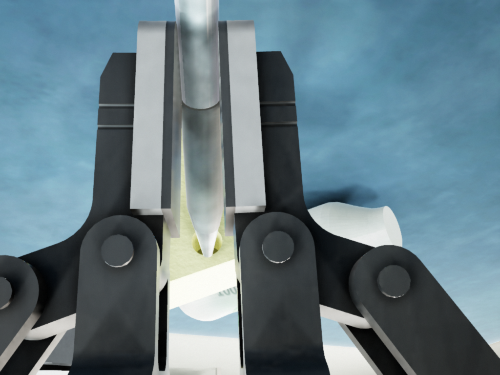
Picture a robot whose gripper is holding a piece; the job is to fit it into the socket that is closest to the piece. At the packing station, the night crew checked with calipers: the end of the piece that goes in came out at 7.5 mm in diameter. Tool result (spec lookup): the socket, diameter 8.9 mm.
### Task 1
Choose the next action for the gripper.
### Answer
Tilt the piece's back end 15 degrees toward the viewer, pivoting on its leading end. Shift the piece 4 mm away from the viewer. Then guide it straight in.
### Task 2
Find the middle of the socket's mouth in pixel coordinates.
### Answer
(206, 241)
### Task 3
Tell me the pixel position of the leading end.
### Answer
(207, 253)
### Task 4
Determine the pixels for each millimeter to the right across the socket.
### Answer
3.5
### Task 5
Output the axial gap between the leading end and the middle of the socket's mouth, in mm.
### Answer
1 mm
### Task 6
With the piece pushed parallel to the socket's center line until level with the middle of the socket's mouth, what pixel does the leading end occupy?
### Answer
(207, 254)
